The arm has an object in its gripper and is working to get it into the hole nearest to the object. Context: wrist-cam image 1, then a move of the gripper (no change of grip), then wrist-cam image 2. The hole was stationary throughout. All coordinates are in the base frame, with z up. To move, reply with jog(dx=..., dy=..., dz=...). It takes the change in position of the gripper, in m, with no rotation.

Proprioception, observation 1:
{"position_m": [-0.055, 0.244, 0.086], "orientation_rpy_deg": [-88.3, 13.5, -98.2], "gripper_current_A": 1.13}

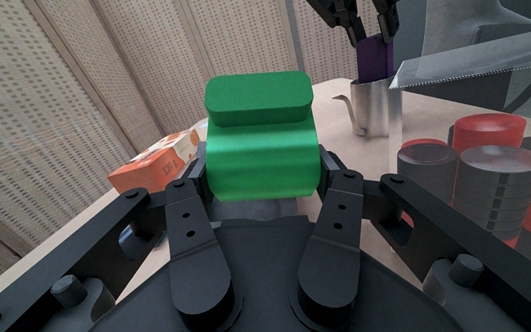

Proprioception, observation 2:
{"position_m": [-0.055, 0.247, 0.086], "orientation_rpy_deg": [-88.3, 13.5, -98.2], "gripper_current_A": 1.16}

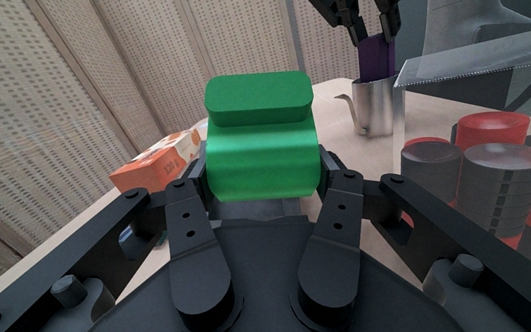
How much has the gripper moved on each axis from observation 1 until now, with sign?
[0.000, 0.003, 0.000]
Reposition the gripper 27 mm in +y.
jog(dx=0.000, dy=0.027, dz=0.000)
